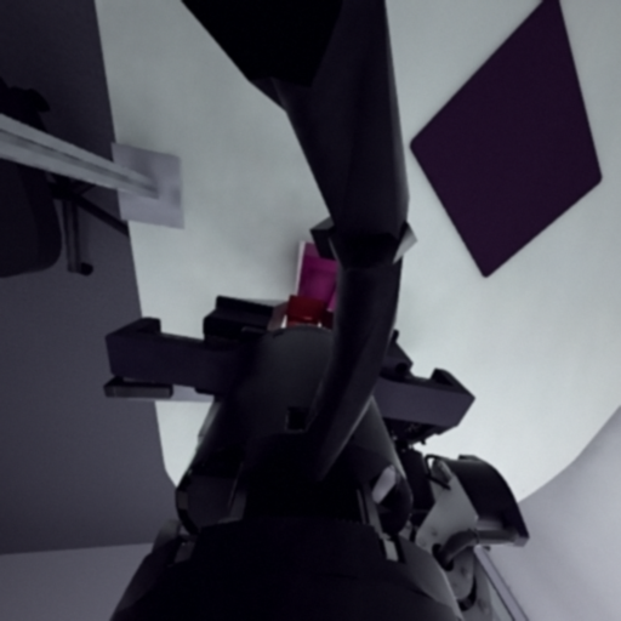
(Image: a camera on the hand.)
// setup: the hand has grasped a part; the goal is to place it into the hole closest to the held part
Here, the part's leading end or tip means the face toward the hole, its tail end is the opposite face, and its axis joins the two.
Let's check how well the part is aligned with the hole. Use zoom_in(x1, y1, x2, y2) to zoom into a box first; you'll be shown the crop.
zoom_in(250, 220, 390, 360)
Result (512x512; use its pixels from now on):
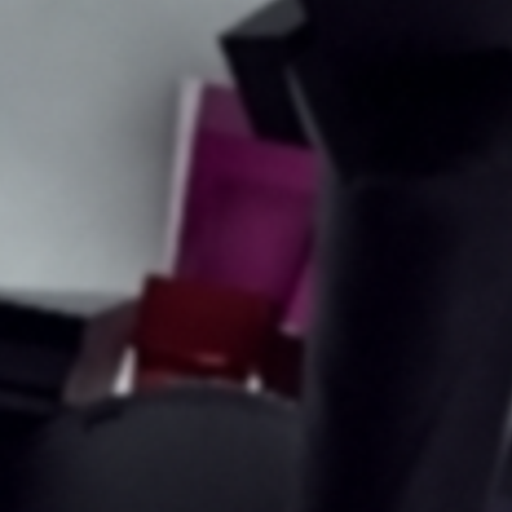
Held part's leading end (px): (195, 329)
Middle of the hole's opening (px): (252, 262)
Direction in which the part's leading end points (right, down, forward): [0.13, -0.92, 0.38]
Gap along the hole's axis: 31 mm
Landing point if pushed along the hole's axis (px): (207, 252)
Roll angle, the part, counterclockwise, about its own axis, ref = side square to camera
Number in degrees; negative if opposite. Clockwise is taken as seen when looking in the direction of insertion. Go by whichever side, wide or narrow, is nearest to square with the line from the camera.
-2
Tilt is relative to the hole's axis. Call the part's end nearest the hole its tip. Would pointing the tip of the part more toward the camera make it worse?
Yes
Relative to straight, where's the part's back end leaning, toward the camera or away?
It's leaning away from the camera.
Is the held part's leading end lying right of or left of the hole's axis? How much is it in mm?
Left, 14 mm
